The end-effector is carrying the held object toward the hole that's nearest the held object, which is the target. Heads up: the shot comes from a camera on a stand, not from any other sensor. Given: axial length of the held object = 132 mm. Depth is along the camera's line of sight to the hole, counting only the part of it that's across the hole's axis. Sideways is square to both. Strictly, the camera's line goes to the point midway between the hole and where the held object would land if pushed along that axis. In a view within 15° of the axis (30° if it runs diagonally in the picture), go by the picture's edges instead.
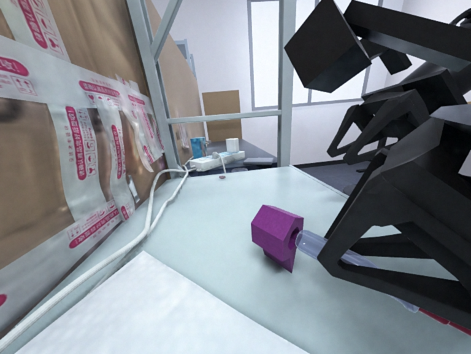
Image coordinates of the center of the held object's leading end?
(297,237)
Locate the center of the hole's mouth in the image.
(294,238)
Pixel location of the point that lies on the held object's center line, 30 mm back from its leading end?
(337,257)
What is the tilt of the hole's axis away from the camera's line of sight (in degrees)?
73 degrees
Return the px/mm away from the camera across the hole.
0.4
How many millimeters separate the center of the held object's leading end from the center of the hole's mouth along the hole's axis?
1.2 mm
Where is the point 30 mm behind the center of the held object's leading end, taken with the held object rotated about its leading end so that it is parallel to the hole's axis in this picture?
(337,257)
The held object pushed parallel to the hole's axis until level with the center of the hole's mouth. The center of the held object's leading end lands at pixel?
(296,236)
